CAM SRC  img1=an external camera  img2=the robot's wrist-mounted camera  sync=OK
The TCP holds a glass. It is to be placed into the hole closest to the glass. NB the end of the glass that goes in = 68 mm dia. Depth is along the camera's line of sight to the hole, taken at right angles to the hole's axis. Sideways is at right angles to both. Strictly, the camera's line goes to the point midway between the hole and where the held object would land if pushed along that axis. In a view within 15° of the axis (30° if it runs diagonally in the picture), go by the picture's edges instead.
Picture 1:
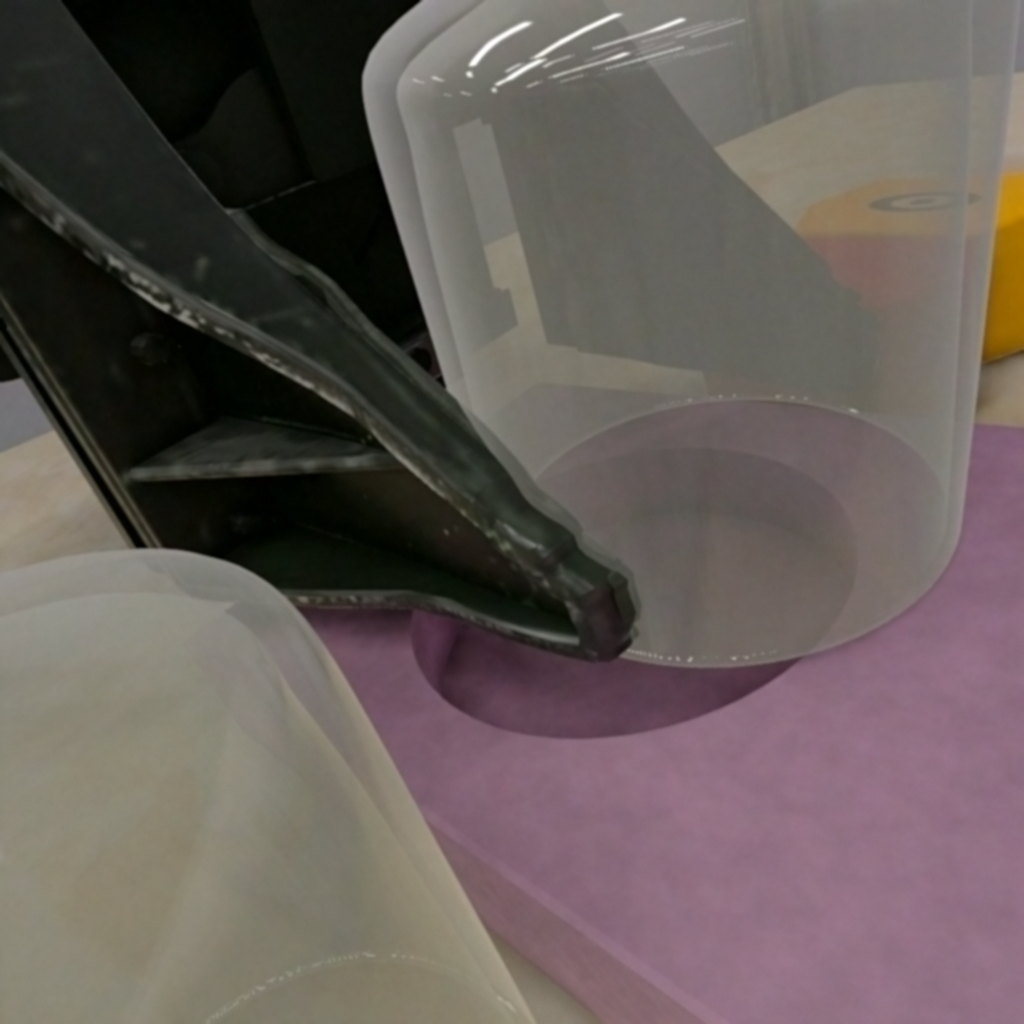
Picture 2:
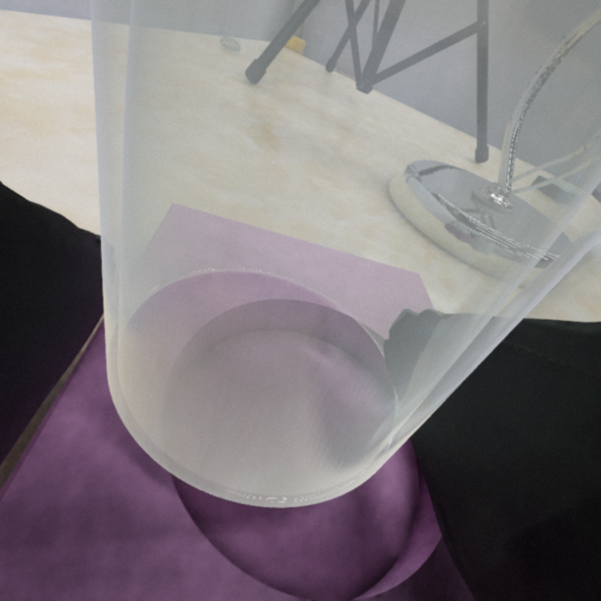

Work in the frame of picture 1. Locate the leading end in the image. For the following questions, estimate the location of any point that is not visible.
x=712, y=505
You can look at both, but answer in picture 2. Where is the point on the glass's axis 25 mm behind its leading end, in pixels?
x=303, y=266
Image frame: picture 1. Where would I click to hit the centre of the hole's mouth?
x=618, y=564
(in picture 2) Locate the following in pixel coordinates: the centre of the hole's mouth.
x=320, y=404
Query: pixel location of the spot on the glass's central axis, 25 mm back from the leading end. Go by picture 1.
x=696, y=360
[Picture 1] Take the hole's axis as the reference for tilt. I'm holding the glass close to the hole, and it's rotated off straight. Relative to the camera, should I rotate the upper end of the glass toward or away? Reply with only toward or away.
away
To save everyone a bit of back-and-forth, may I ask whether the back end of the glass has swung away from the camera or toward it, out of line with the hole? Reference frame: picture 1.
Toward
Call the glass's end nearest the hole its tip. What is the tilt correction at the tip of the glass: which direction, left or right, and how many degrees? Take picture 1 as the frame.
Right, 4.5°
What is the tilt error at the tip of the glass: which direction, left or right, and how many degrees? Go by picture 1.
Left, 4.5°
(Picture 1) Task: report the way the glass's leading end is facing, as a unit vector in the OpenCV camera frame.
[0.22, 0.80, 0.56]
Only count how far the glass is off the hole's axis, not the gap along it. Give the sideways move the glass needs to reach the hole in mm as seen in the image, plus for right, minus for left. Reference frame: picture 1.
-16 mm
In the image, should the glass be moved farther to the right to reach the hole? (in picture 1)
No
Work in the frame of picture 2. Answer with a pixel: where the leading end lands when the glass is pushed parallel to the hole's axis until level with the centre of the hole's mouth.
x=266, y=361
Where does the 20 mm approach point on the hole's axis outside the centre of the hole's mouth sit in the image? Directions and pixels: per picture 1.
x=586, y=456
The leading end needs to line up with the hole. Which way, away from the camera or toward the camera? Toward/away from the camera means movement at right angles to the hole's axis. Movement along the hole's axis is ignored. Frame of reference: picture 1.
Toward
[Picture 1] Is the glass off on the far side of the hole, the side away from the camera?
Yes
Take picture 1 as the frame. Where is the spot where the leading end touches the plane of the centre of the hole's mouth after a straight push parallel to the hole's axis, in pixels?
x=716, y=526
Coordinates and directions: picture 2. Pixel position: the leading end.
x=270, y=351
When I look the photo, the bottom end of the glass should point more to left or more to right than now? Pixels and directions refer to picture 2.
left
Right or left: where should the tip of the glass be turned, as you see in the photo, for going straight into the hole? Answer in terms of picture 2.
left
